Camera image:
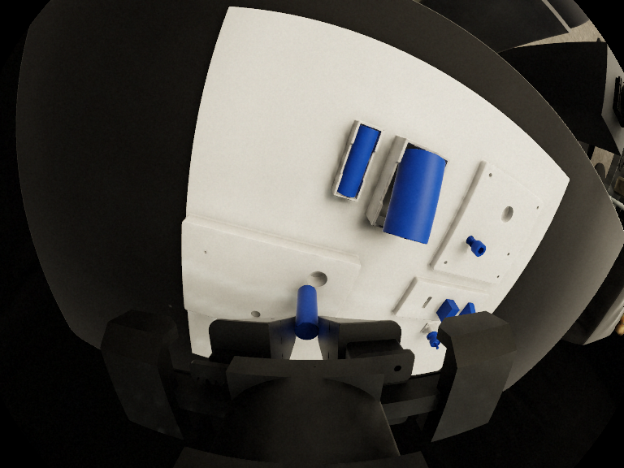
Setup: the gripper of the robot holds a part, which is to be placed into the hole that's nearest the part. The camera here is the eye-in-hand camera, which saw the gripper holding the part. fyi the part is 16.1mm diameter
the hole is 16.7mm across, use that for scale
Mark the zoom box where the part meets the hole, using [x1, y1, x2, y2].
[230, 250, 360, 380]
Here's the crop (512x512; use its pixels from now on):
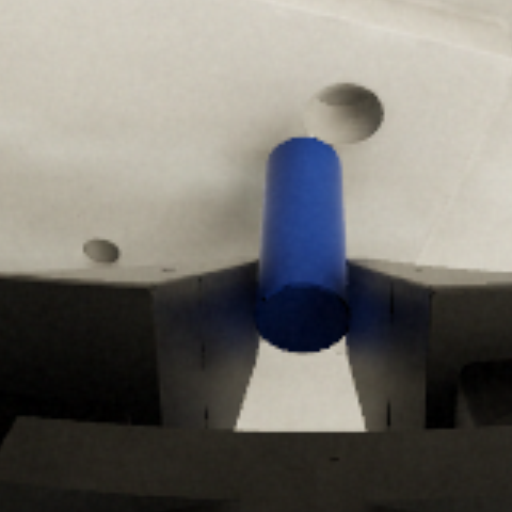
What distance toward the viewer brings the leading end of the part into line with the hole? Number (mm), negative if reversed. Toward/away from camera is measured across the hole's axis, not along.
7.2
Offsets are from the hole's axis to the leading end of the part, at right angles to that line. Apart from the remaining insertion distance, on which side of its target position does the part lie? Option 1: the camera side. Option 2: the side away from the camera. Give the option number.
2
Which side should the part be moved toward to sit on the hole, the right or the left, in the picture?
right
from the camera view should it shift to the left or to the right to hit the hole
to the right
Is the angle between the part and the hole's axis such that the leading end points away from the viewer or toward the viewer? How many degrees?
10 degrees away
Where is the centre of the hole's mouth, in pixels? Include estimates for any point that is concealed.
x=343, y=115
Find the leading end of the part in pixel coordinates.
x=303, y=168
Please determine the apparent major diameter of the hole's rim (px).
79
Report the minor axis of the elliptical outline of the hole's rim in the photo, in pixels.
61
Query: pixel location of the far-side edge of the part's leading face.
x=304, y=200
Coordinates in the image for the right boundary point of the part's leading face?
x=341, y=167
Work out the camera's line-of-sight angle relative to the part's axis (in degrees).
32
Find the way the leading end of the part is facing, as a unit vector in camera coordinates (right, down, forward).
[-0.01, -0.31, 0.95]
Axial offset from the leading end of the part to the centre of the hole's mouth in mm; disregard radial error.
8.5 mm
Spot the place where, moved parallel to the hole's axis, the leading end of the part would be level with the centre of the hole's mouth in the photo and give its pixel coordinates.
x=303, y=142
